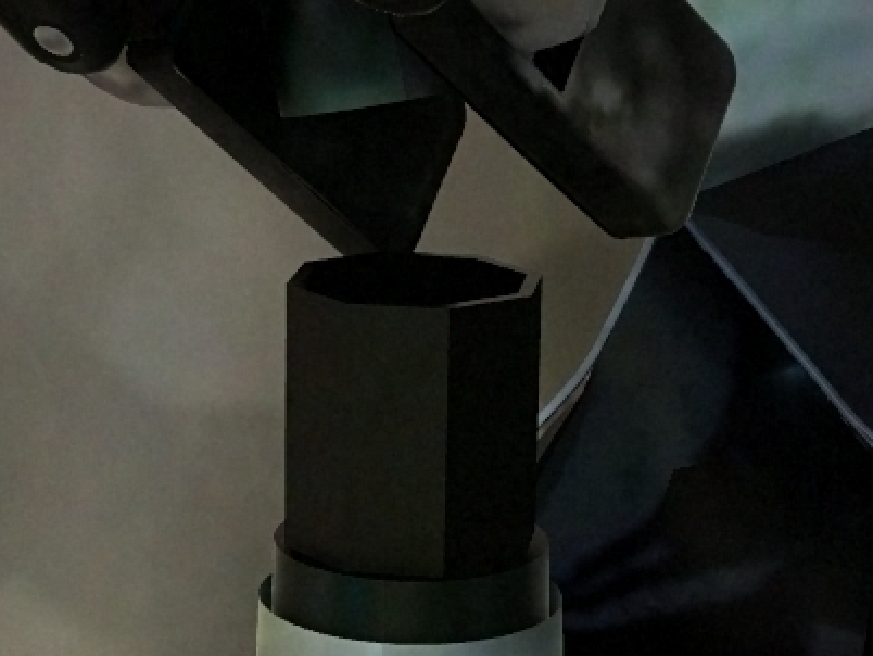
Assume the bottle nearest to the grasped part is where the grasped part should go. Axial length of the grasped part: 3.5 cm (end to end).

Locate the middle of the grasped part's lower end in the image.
(437, 88)
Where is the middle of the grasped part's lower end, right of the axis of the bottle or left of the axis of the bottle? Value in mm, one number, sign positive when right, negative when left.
1.7
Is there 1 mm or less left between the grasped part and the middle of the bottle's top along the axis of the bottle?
no
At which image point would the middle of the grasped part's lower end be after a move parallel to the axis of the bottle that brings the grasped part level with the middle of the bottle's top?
(433, 272)
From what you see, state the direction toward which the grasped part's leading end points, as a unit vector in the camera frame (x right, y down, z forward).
[0.18, 0.97, 0.14]
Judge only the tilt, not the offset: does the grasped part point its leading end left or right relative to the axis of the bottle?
right
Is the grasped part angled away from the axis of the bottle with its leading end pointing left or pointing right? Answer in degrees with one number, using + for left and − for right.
-11.4
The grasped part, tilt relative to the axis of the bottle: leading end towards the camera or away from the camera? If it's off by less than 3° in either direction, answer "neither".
towards
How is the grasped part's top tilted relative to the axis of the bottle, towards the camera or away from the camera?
away
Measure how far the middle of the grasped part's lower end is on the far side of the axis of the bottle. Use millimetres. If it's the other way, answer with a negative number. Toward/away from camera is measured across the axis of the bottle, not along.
2.9
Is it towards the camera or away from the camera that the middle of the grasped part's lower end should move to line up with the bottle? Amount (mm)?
2.9 mm towards
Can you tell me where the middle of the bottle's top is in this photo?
(415, 278)
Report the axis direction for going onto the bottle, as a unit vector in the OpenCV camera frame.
[-0.01, 0.96, 0.27]
